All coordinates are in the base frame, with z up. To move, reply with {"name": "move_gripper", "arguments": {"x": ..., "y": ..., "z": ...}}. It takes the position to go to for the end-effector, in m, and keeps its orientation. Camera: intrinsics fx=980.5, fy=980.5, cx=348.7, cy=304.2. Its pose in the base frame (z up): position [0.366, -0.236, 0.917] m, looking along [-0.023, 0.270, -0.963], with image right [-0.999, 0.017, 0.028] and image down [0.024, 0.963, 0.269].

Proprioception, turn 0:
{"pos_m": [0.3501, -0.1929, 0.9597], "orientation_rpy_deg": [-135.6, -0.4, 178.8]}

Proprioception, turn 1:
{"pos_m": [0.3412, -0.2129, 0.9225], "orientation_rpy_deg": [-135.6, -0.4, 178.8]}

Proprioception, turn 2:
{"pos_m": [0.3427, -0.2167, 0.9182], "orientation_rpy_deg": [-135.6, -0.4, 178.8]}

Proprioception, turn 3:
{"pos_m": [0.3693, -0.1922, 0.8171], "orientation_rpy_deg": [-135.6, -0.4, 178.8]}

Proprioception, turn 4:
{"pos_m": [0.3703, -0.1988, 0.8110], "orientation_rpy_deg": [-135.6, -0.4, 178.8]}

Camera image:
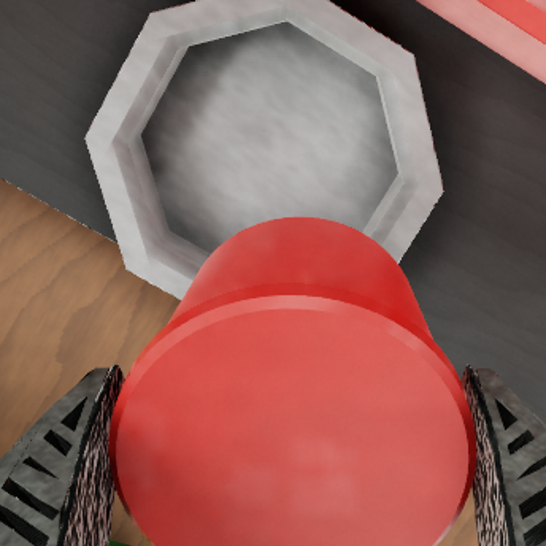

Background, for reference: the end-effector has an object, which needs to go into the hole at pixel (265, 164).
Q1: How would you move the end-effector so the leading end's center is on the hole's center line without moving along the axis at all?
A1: {"name": "move_gripper", "arguments": {"x": 0.3761, "y": -0.2174, "z": 0.8110}}

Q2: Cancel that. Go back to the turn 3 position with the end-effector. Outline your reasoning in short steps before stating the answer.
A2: Now at [0.3703, -0.1988, 0.8110]
Move by [-0.0010, 0.0066, 0.0061]
x: 0.3703 - 0.0010 = 0.3693
y: -0.1988 + 0.0066 = -0.1922
z: 0.8110 + 0.0061 = 0.8171
Answer: {"name": "move_gripper", "arguments": {"x": 0.3693, "y": -0.1922, "z": 0.8171}}

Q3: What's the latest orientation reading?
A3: [-135.6, -0.4, 178.8]

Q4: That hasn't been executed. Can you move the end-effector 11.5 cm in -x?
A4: {"name": "move_gripper", "arguments": {"x": 0.2553, "y": -0.1988, "z": 0.8110}}
